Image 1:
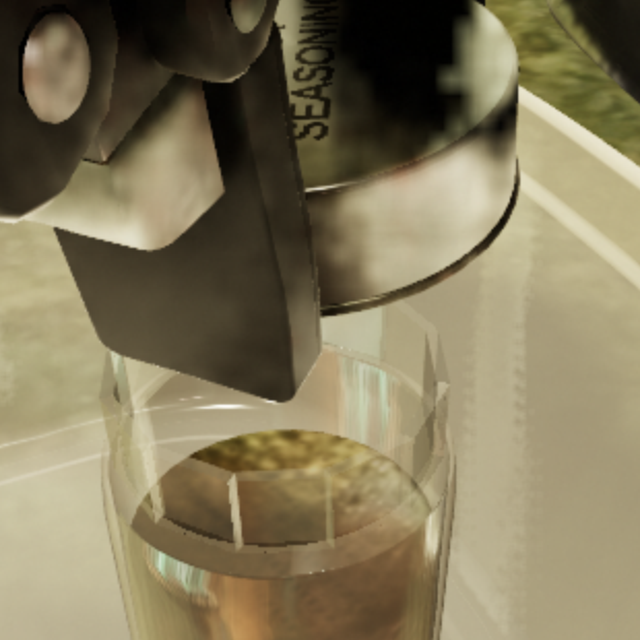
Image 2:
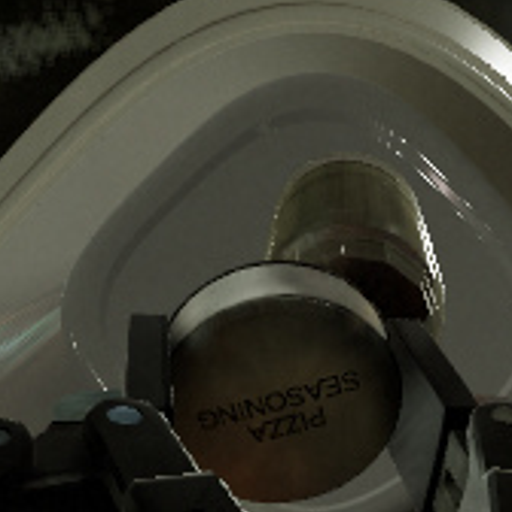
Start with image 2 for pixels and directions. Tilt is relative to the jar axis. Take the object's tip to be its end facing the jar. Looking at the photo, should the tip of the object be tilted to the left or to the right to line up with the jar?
To the right.
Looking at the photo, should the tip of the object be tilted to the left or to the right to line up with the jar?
To the right.
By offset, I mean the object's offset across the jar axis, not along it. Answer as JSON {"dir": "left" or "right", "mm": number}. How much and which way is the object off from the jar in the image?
{"dir": "left", "mm": 14.2}
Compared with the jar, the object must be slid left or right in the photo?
Right
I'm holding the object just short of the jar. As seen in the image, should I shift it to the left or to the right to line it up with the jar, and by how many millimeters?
To the right, 14.2 mm
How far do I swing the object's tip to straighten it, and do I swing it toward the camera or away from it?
3°, away from the camera
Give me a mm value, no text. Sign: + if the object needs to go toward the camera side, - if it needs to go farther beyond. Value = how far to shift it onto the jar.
1.2
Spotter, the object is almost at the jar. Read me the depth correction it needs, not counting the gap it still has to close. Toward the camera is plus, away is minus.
+1.2 mm
